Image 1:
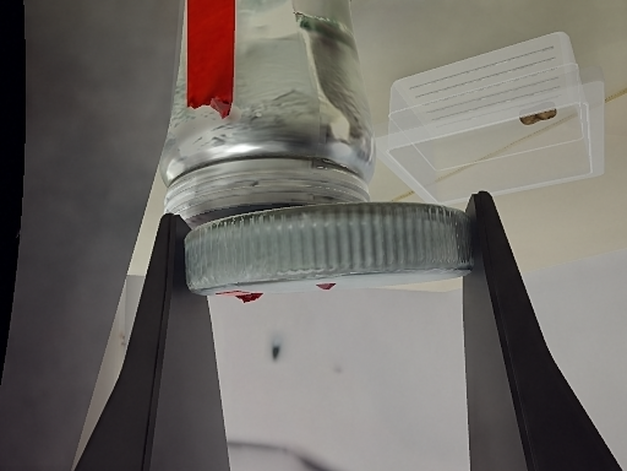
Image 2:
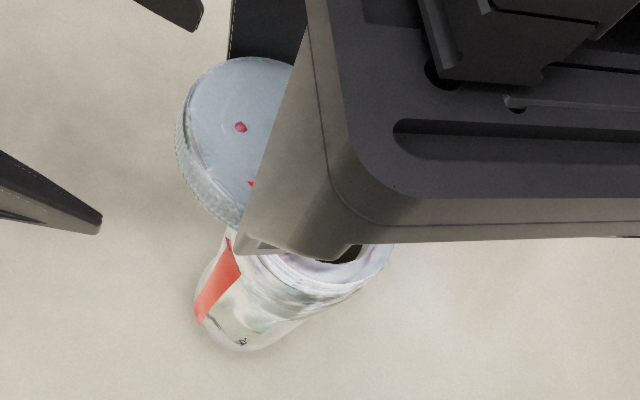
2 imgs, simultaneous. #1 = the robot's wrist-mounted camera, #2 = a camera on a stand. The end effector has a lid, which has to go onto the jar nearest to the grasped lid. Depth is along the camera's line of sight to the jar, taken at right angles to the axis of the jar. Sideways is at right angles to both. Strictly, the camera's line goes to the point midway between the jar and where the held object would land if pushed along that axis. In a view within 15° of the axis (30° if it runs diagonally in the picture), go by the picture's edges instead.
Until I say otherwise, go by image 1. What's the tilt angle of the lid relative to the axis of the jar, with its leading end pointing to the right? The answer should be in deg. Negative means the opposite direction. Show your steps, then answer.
Leading end at (326, 229)
10 mm back along its center line: (330, 282)
If it were straight, that would be at (329, 281)
The difference has a component of 0.9 px to the right
At about 5.37 px/mm, that's 0.9 / 5.37 = 0.2 mm
Its tail end leans asin(0.2 / 10) = 1° that way, so its leading end points to the left
So: -1

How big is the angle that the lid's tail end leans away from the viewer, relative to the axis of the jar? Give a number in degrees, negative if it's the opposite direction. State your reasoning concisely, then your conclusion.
If it were straight, the lid would be seen about 74° from end-on
It's seen about 82° from end-on
Its tail end leans 82 - 74 = 8° away from the viewer, so its leading end points toward the viewer
So: 8

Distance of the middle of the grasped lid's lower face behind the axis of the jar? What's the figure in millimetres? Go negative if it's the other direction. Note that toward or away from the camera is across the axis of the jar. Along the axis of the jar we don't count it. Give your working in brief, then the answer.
Image 1: leading end at (326, 229), jar at (269, 235)
Image 2: leading end at (269, 155), jar at (330, 210)
Let g be the gap along the axis, d the offset away from image 1's camera, and s the offset to the right in image 1
s ≈ 11.7 mm
In image 1 it looks -0.6 mm out along the axis: 0.96 g + 0.26 d - 0.01 s = -0.6
In image 2 it looks -22.6 mm across the axis (right is positive): 0.77 d - 0.64 s = -22.6
Solving: g = 4.8 mm, d = -19.6 mm
So: -19.6
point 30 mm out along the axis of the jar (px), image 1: (274, 372)
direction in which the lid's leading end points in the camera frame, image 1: [-0.07, -0.99, 0.14]
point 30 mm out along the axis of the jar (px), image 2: (378, 159)
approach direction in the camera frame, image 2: [-0.36, 0.42, 0.83]
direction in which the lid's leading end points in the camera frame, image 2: [-0.47, 0.41, 0.78]
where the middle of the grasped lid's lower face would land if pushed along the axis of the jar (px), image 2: (265, 163)
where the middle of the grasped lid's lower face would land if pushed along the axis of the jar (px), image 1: (325, 205)
